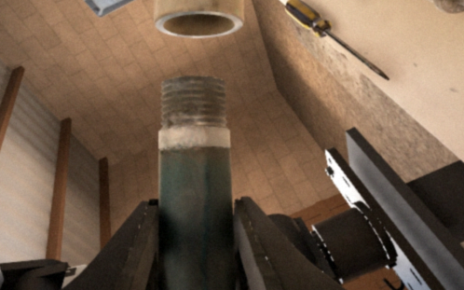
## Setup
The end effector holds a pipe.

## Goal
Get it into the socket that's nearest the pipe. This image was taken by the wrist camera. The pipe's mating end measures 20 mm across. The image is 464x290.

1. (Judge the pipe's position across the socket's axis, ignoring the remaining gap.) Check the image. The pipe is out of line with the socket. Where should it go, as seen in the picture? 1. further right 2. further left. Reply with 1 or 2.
1

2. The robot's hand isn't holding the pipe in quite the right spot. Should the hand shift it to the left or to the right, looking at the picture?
It should shift it to the right.

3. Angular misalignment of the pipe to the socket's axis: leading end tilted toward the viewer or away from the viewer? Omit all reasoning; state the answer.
away

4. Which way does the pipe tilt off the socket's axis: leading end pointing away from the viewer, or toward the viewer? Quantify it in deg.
away, 7°

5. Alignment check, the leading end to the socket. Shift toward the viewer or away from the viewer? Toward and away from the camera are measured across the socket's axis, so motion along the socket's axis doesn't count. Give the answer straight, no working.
toward
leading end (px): [193, 84]
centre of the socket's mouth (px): [198, 26]
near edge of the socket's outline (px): [199, 14]
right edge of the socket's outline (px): [233, 25]
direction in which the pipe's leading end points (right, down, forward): [-0.02, -0.98, 0.19]

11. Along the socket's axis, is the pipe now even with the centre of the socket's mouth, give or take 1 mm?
no
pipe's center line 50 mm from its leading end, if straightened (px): [194, 251]
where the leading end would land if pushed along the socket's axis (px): [192, 27]
